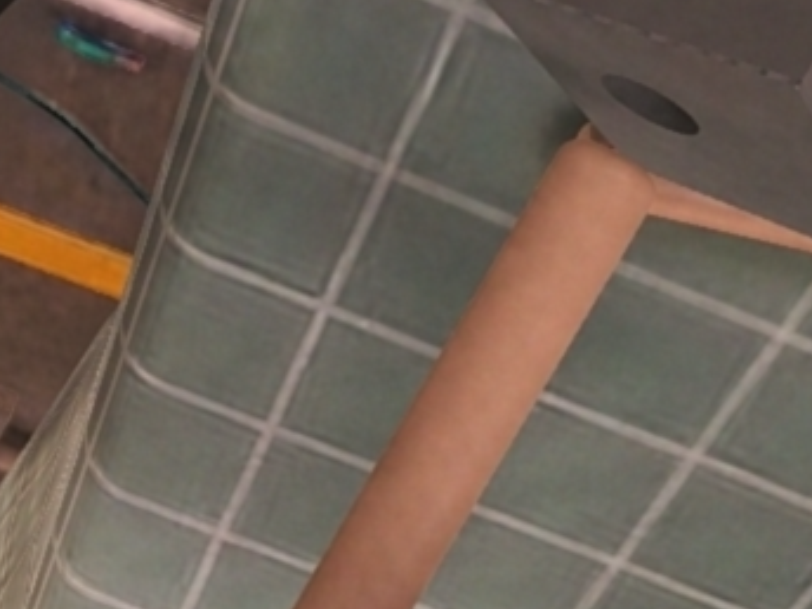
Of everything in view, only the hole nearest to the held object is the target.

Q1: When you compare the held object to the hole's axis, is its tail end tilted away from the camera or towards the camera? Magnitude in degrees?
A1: Away, 4.5°
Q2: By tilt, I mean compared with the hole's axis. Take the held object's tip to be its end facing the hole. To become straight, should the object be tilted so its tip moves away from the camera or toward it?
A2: It should be tilted so its tip moves away from the camera.
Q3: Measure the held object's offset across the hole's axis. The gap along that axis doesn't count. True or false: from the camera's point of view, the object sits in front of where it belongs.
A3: True
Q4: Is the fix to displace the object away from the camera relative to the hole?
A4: Yes
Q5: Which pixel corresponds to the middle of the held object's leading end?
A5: (617, 156)
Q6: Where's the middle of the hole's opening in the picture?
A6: (649, 105)
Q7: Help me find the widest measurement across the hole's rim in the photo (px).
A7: 113 px
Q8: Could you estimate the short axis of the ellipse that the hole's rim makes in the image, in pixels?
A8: 29 px
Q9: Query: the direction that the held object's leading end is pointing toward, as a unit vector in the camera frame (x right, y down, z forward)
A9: [0.49, -0.86, -0.11]
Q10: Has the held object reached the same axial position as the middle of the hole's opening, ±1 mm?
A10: No
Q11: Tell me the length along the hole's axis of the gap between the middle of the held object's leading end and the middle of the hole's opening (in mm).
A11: 11 mm
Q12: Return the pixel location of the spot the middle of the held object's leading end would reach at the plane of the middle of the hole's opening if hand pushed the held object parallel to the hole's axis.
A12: (654, 93)
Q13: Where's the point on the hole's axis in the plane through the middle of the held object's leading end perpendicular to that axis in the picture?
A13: (613, 166)
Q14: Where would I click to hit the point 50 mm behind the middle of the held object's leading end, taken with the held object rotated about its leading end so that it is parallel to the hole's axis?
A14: (441, 452)
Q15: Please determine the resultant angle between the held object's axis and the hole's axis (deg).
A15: 4.6°
